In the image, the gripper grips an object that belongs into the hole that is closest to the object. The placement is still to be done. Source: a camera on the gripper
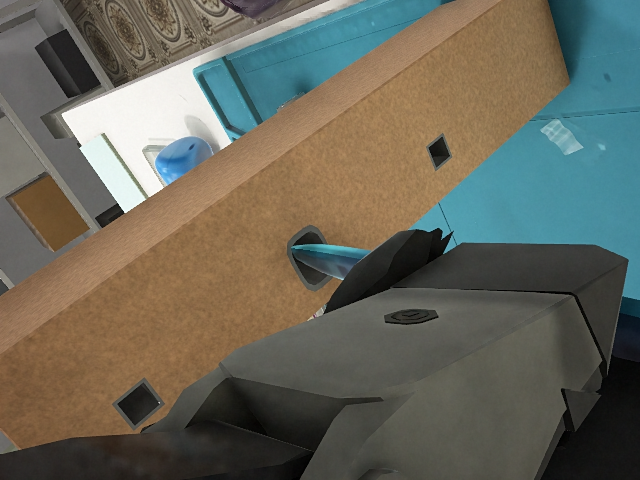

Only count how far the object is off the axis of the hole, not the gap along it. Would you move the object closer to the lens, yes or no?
No
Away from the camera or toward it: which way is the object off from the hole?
toward
